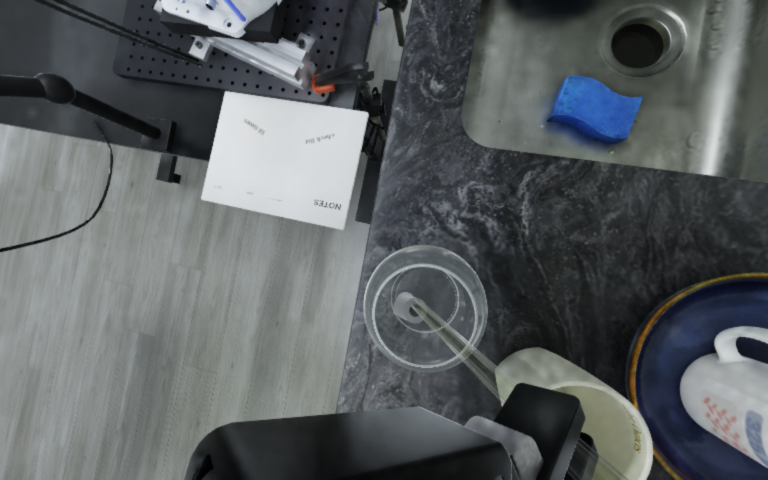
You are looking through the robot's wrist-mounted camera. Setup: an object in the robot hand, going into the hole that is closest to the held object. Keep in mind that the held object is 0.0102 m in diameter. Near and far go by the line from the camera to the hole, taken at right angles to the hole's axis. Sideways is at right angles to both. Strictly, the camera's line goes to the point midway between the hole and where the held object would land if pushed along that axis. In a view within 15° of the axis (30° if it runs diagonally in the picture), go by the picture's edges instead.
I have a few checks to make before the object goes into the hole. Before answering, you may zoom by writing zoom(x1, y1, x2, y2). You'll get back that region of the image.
zoom(380, 260, 480, 360)
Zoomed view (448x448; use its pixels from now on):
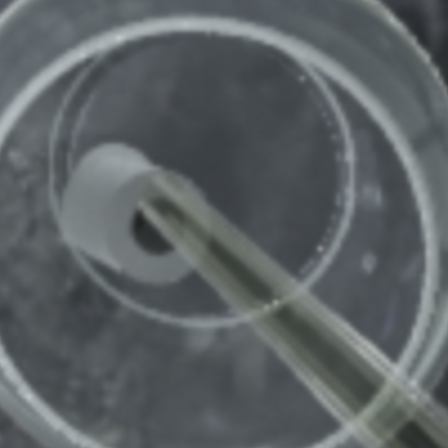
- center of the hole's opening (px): (158, 226)
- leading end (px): (161, 196)
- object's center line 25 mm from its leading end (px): (196, 230)
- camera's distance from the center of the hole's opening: 28.2 cm
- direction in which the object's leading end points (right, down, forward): [-0.16, -0.03, 0.99]
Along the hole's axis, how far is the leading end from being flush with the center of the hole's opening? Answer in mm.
Can't tell exactly at this size: about 0 to 17 mm. A closer look would help.
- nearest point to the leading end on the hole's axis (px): (171, 231)
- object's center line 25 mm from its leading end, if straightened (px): (202, 209)
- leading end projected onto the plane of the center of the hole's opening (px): (149, 193)
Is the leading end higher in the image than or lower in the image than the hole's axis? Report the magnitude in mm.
6 mm higher
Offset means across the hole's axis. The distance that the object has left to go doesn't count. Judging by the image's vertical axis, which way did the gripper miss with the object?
Up
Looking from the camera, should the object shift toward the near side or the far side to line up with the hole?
Far side
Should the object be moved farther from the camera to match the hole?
Yes
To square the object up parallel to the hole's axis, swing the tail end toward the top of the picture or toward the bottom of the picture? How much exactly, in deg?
10° up
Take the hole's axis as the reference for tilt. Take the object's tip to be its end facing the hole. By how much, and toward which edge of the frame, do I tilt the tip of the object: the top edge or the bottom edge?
10° toward the bottom edge
